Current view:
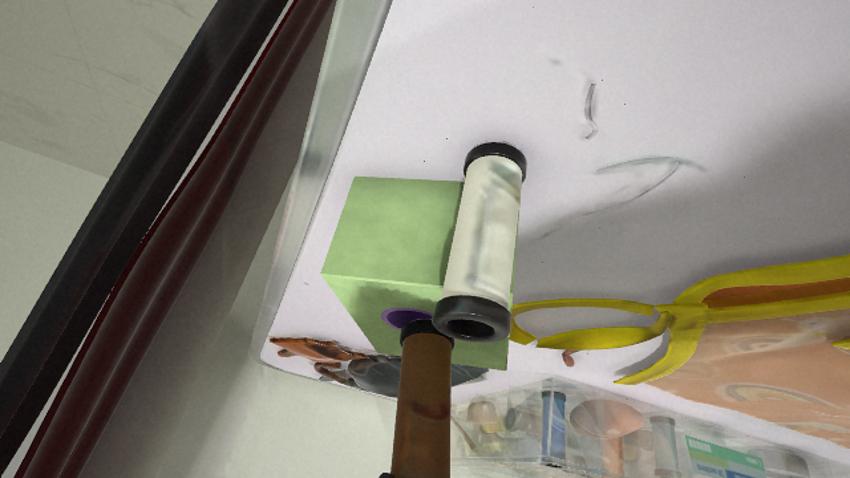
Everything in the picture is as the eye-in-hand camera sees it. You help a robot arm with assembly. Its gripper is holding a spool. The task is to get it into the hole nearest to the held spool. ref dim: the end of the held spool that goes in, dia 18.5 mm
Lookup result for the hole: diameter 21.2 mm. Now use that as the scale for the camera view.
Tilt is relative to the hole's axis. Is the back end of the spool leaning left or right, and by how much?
Right, 6°
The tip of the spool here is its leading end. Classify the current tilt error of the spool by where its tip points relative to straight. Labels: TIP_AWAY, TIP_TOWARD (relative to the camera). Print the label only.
TIP_AWAY
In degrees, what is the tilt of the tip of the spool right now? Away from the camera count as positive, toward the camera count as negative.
+12°
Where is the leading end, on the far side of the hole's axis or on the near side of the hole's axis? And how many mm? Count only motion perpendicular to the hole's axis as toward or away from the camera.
near side, 0.7 mm
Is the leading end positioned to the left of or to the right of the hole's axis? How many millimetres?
right, 4.5 mm
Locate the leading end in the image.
(427, 332)
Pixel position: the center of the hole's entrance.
(416, 323)
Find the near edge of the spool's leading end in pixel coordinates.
(430, 318)
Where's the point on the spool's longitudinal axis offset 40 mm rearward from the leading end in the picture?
(420, 459)
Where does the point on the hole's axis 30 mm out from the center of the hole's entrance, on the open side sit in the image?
(398, 413)
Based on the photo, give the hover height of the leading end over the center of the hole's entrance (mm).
2.9 mm
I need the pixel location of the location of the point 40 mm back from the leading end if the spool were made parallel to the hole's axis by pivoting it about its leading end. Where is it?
(403, 462)
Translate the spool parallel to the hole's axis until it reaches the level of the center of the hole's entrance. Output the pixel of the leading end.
(429, 324)
